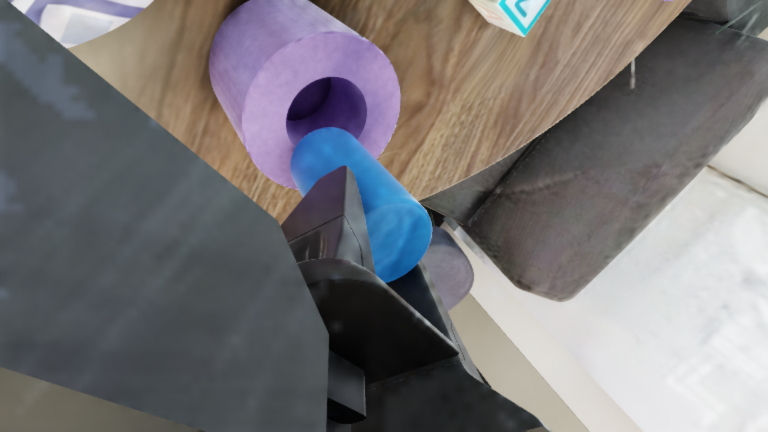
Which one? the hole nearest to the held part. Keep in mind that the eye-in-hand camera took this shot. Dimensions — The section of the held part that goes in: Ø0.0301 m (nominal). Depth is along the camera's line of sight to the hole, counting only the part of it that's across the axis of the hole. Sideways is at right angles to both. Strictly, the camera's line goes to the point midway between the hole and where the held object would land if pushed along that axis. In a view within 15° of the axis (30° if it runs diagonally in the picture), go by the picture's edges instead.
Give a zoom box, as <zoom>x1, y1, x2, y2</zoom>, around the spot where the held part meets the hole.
<zoom>110, 20, 460, 370</zoom>
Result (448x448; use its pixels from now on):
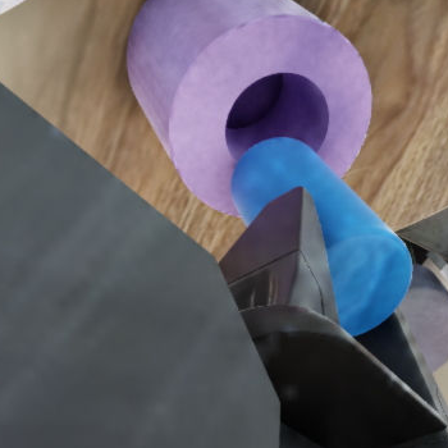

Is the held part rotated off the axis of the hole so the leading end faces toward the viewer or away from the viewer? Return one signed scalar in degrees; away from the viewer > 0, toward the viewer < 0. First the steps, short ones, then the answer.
Leading end at (277,182)
50 mm back along its center line: (339,266)
If it were straight, that would be at (355,281)
The difference has a component of 19.5 px toward the viewer
At about 2.63 px/mm, that's 19.5 / 2.63 = 7.4 mm
Its rear end leans asin(7.4 / 50) = 9° that way, so its leading end points away from the viewer
=> 9

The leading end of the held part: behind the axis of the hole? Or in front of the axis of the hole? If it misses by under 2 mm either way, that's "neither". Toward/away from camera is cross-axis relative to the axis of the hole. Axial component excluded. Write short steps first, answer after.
Leading end at (277,182), hole at (279,128)
Gap along the axis ≈ 4.4 mm
Pushed straight in, it lands at (271,175)
Its miss has a component of 31.1 px away from the viewer
Scale that way ≈ 2.71 px/mm
Offset = 31.1 / 2.71 = 11.5 mm
=> Behind

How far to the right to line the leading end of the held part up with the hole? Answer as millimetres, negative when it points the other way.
11.2
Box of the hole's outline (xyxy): [225, 72, 328, 177]
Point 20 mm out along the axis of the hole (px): (307,159)
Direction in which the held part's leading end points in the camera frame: [-0.40, -0.50, 0.77]
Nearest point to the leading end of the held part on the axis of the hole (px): (285,134)
